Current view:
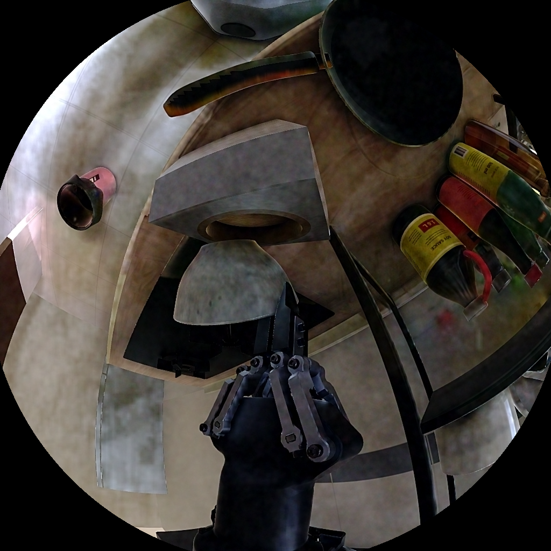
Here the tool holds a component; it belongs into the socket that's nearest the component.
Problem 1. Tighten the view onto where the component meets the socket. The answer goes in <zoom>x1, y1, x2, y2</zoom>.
<zoom>60, 120, 350, 410</zoom>
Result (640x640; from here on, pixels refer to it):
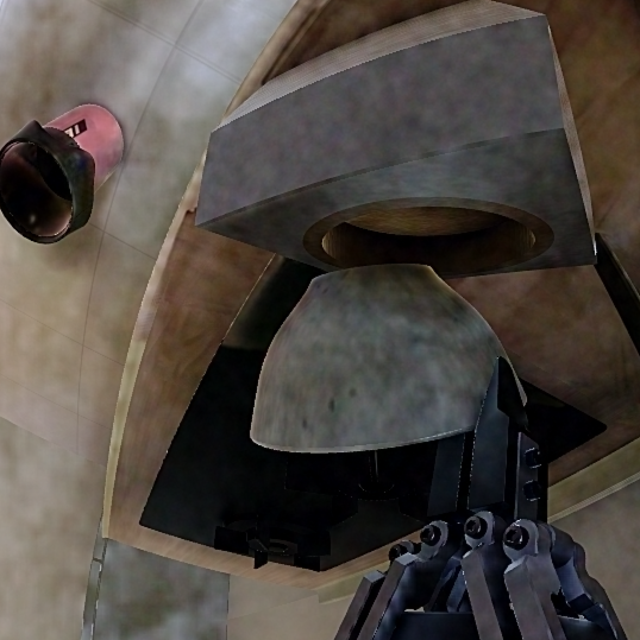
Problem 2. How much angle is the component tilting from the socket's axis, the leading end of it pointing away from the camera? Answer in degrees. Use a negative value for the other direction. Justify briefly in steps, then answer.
If it were straight, the component would be seen about 76° from end-on
It's seen about 82° from end-on
Its rear end leans 82 - 76 = 6° away from the camera, so its leading end points toward the camera
Answer: -6
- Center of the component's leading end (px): x=371, y=275
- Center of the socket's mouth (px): x=428, y=247
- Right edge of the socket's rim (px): x=530, y=249
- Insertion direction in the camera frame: [-0.04, -1.00, 0.08]
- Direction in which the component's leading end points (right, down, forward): [-0.12, -0.99, -0.03]
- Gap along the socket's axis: 12.1 mm
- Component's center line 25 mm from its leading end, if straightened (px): x=371, y=336
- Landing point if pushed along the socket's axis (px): x=371, y=247
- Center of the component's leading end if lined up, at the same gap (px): x=428, y=275
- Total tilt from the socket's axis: 8°
